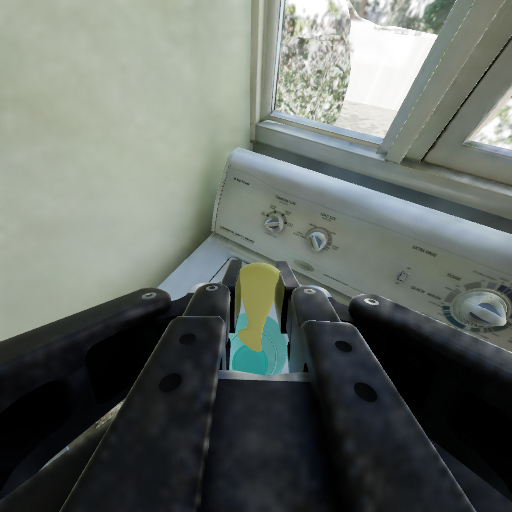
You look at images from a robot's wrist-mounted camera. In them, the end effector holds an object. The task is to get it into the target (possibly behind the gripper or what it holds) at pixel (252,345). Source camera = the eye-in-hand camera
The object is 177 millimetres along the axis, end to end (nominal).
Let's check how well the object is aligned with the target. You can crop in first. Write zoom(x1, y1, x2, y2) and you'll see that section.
zoom(130, 240, 320, 430)
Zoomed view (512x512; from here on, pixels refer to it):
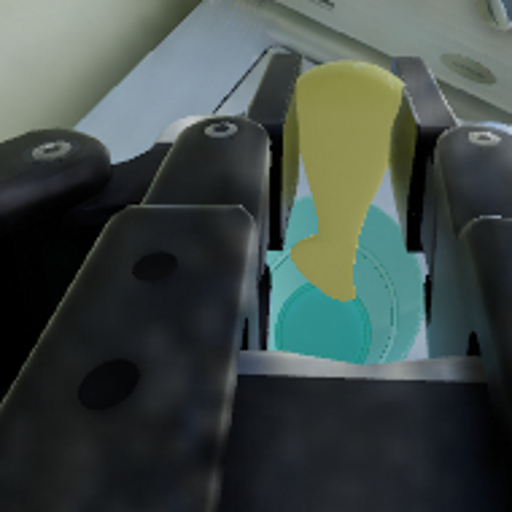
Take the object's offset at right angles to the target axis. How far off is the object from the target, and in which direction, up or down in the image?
7.5 mm down
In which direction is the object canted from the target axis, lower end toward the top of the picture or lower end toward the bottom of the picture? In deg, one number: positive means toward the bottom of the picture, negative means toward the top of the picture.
0
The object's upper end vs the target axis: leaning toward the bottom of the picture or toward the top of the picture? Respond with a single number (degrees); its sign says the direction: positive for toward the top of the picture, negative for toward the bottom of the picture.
0
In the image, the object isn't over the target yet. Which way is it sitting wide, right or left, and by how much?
Right, 4.9 mm
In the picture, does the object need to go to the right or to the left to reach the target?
It needs to go to the left.
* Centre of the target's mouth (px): (330, 284)
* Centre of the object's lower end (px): (341, 300)
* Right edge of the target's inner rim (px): (421, 285)
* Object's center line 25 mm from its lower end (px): (343, 286)
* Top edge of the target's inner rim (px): (331, 195)
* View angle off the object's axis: 12 deg
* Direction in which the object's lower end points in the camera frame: [-0.03, 0.61, 0.79]
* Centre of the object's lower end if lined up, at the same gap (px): (330, 281)
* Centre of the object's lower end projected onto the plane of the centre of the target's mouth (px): (341, 302)
